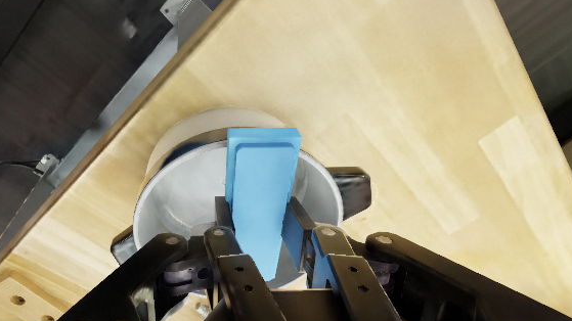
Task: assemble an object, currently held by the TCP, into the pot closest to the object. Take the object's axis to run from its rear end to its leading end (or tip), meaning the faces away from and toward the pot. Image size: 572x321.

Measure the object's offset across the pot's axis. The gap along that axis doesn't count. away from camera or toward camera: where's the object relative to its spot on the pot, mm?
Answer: toward camera, 21 mm
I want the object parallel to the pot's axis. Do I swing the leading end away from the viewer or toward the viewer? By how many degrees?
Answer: away, 1°
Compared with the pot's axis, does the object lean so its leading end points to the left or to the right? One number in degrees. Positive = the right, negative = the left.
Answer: 4
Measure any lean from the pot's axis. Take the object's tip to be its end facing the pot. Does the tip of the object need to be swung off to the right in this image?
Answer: No.
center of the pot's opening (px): (237, 234)
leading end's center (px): (253, 207)
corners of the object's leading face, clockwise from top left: (227, 128), (296, 127), (271, 266), (221, 265)
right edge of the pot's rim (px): (339, 210)
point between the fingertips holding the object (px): (253, 212)
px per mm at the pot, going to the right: 1.7
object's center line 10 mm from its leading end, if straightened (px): (256, 219)
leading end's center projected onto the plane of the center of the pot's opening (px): (251, 202)
